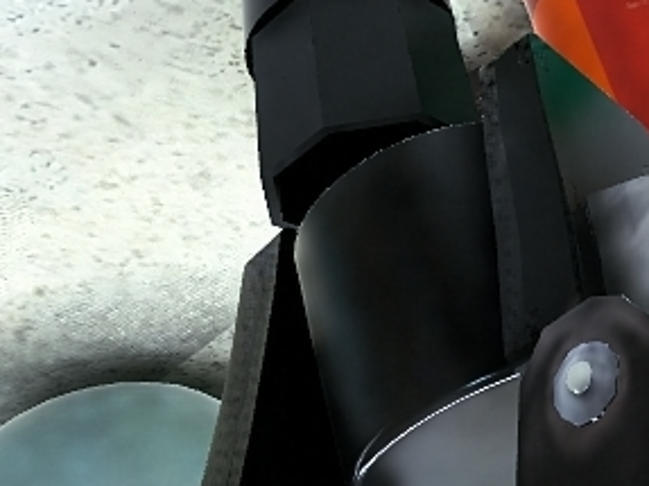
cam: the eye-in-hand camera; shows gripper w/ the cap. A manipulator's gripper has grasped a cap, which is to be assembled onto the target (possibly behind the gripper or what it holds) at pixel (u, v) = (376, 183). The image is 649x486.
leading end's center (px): (440, 217)
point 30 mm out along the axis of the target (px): (418, 439)
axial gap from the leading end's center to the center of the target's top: 9 mm
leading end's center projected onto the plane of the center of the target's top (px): (427, 154)
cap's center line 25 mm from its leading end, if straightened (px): (490, 449)
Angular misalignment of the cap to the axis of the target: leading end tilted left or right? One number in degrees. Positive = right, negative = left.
-5
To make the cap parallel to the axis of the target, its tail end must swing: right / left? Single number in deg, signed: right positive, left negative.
-5
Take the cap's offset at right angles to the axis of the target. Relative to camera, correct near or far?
Far
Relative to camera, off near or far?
Near
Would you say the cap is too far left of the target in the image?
No
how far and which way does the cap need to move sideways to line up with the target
7 mm left
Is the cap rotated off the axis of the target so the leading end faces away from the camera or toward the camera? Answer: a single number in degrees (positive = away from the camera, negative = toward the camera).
2
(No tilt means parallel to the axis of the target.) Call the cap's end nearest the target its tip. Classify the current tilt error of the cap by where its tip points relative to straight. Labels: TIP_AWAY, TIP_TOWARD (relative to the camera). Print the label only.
TIP_AWAY
